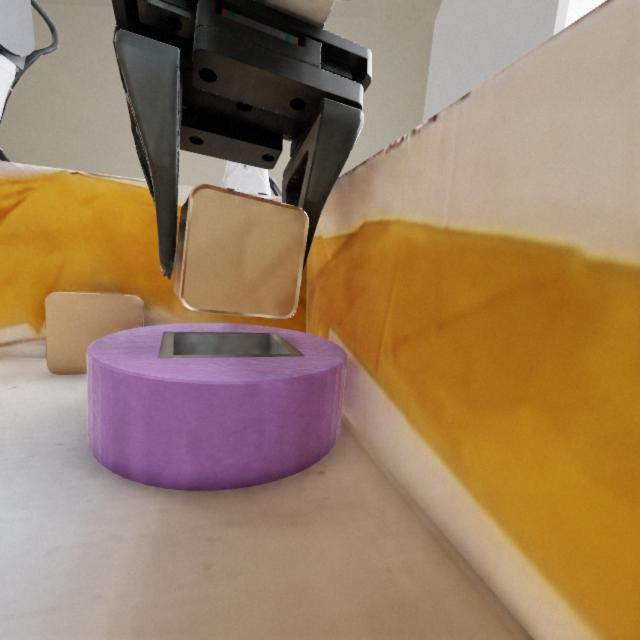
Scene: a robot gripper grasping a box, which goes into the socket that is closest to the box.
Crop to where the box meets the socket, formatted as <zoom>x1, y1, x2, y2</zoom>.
<zoom>70, 140, 350, 420</zoom>
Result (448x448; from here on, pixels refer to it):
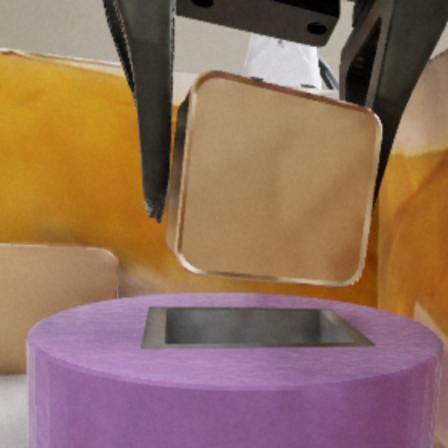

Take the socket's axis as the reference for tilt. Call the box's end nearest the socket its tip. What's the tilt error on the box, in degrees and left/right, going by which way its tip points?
4° left

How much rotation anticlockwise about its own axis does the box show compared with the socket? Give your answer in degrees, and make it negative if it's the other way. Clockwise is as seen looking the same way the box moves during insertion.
3

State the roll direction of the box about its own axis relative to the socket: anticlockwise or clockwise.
Anticlockwise

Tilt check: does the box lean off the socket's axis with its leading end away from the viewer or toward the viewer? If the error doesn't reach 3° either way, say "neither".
neither

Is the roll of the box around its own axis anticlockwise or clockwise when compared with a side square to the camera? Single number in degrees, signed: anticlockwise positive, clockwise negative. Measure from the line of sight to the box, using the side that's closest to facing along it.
12

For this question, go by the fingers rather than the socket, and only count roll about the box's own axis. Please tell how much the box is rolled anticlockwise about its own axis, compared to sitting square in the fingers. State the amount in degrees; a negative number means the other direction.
4
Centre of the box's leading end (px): (257, 273)
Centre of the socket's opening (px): (255, 324)
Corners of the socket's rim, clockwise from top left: (166, 309), (320, 311), (356, 342), (162, 344)
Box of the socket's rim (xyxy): [162, 309, 356, 344]
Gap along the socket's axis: 15.3 mm
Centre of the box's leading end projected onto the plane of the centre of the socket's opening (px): (255, 328)
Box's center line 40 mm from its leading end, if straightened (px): (265, 123)
